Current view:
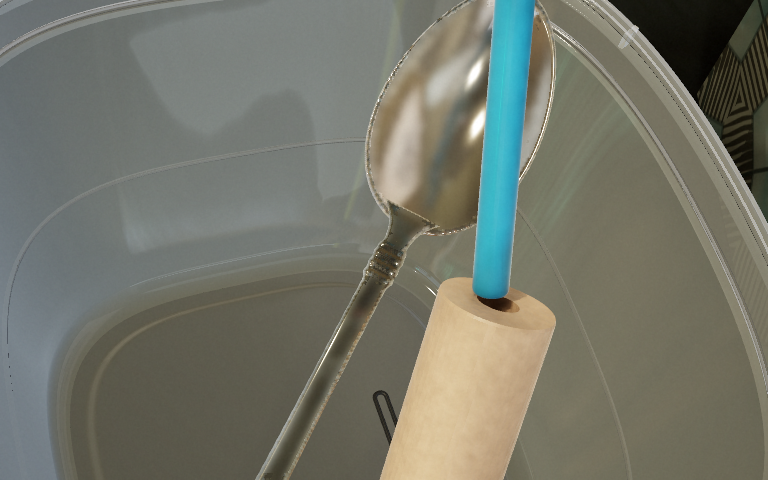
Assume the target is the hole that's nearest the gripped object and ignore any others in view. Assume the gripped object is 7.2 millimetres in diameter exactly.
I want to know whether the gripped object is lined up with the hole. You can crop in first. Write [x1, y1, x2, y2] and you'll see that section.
[400, 140, 600, 340]
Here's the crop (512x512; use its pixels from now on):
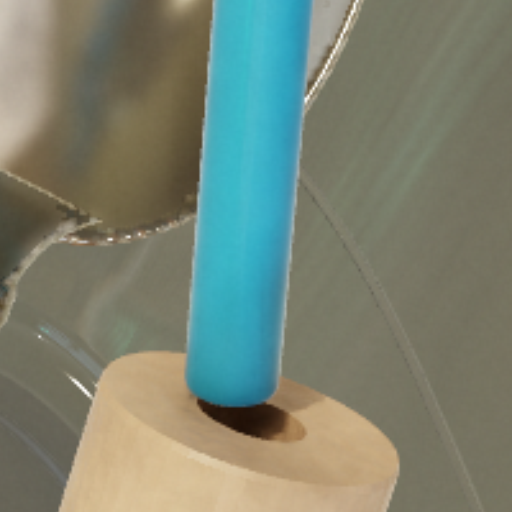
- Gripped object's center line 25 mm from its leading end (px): [256, 83]
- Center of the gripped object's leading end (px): [230, 392]
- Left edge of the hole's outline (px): [197, 399]
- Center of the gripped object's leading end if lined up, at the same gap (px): [254, 406]

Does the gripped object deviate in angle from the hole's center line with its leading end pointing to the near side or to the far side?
Far side

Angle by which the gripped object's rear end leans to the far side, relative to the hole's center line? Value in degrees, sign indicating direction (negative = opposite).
-7.0
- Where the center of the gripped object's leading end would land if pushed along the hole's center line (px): [227, 403]
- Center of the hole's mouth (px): [251, 416]
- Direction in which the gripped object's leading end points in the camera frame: [-0.05, 0.92, 0.39]

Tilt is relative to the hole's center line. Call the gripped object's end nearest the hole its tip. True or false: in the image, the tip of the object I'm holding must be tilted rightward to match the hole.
False
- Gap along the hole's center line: 0.09 cm

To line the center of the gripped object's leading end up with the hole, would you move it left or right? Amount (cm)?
Right, 0.21 cm

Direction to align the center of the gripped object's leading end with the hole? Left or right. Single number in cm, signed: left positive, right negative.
-0.21
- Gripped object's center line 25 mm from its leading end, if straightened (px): [329, 86]
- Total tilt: 13.6 degrees
